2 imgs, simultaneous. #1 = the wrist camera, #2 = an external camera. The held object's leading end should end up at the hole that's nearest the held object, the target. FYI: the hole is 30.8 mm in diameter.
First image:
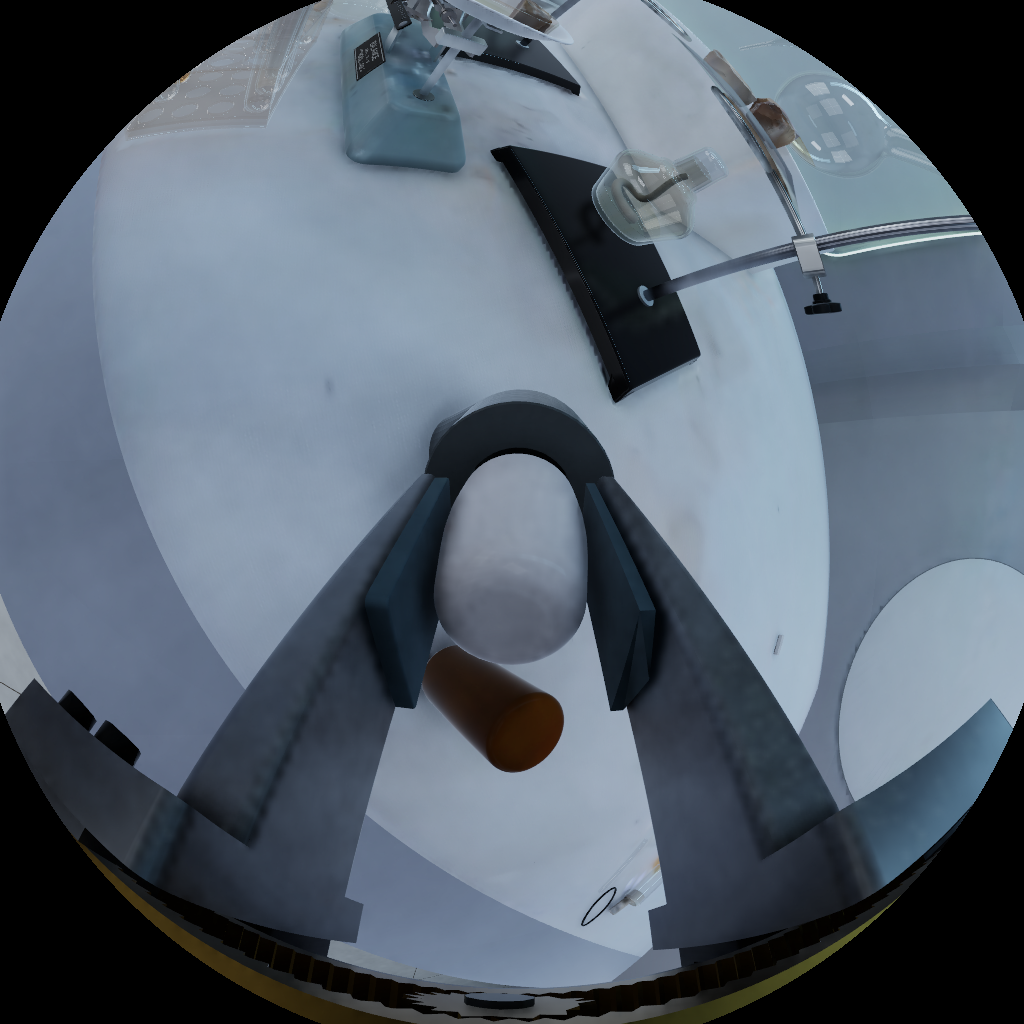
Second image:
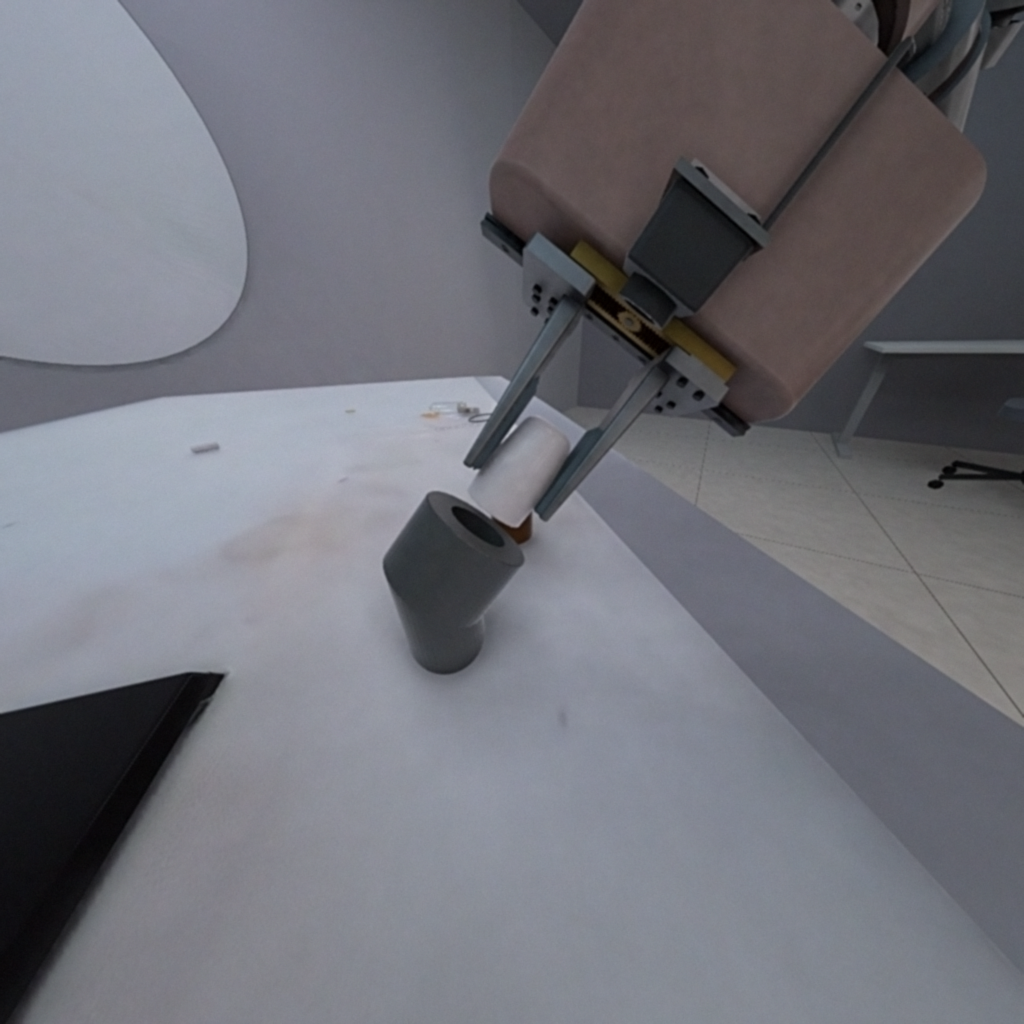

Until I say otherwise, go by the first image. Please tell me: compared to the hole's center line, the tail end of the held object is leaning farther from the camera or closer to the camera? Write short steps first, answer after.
Leading end at (517, 510)
30 mm back along its center line: (512, 573)
If it were straight, that would be at (514, 577)
The difference has a component of 4.0 px closer to the camera
At about 4.65 px/mm, that's 4.0 / 4.65 = 0.9 mm
Its tail end leans asin(0.9 / 30) = 2° that way, so its leading end points farther from the camera
So: Closer
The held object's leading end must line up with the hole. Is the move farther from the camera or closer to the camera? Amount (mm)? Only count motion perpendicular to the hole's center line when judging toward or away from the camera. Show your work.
The first image: leading end at (517, 510), hole at (518, 500)
The second image: leading end at (493, 506), hole at (478, 526)
Let g be the gap along the axis, d the offset away from the first image's camera, and s the offset to the right in the first image
s ≈ -0.1 mm
In the first image it looks 2.5 mm out along the axis: 0.37 g + 0.93 d = 2.5
In the second image it looks 11.0 mm out along the axis: 0.96 g + 0.27 d = 11.0
Solving: g = 12.1 mm, d = -2.1 mm
So: Farther, 2.1 mm
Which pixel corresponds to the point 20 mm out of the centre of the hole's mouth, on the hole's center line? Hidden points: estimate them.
(516, 532)
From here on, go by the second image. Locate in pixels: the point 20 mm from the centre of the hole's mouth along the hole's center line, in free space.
(503, 492)
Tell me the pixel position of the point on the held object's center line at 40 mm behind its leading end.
(547, 435)
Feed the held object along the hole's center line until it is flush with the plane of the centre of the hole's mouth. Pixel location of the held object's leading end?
(478, 527)
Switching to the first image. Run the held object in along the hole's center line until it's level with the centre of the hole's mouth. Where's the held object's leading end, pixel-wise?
(518, 493)
